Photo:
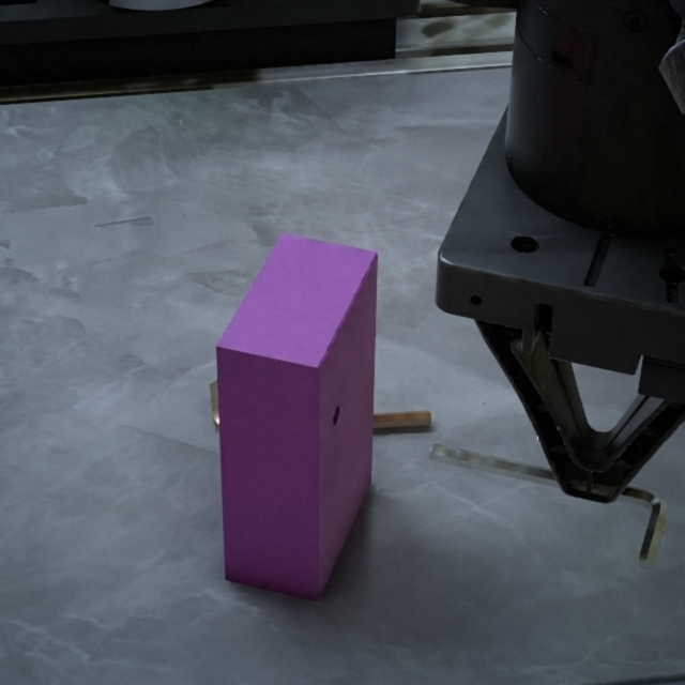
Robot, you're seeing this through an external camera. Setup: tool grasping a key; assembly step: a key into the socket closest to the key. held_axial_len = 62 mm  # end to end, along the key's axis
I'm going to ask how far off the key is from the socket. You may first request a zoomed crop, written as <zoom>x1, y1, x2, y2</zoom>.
<zoom>260, 250, 620, 610</zoom>
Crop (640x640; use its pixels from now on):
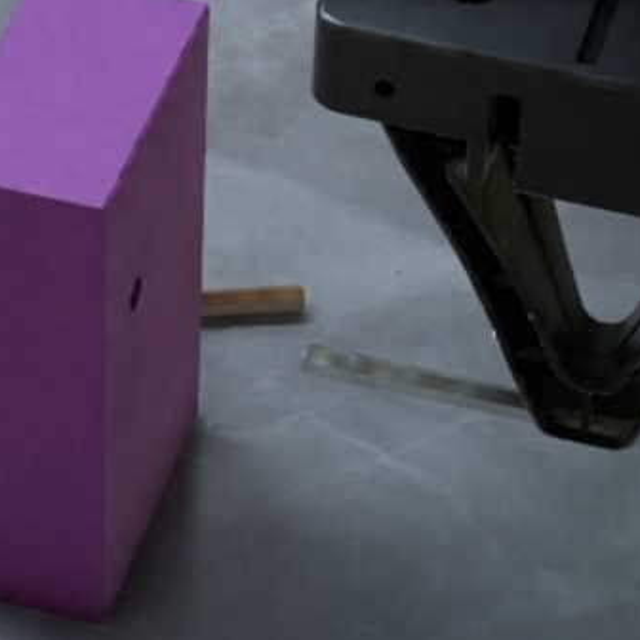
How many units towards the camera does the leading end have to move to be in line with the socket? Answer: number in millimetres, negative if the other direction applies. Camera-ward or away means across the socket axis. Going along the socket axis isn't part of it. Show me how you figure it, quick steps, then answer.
Leading end at [304, 357], socket at [135, 294]
Gap along the axis ≈ 28.0 mm
Pushed straight in, it lands at [119, 317]
Its miss has a component of 10.8 px towards the camera
Scale that way ≈ 1.53 px/mm
Offset = 10.8 / 1.53 = 7.1 mm
=> -7.1
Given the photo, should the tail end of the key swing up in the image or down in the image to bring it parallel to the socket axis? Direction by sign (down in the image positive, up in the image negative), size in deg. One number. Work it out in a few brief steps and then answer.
Leading end at [304, 357]
30 mm back along its center line: [507, 403]
If it were straight, that would be at [507, 402]
The difference has a component of 1.1 px down in the image
At about 7.05 px/mm, that's 1.1 / 7.05 = 0.2 mm
Its tail end leans asin(0.2 / 30) = 0° that way
=> 0
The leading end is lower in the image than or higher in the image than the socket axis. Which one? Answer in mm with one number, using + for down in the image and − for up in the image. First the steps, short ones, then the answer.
Leading end at [304, 357], socket at [135, 294]
Gap along the axis ≈ 28.0 mm
Pushed straight in, it lands at [119, 317]
Its miss has a component of 25.0 px down in the image
Scale that way ≈ 6.82 px/mm
Offset = 25.0 / 6.82 = 3.7 mm
=> 3.7
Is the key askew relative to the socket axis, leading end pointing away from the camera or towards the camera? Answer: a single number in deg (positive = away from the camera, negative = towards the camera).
1
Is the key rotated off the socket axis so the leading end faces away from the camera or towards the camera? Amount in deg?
Away, 1 degree
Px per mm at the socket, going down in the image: 6.8
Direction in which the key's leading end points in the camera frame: [-0.95, -0.20, 0.24]
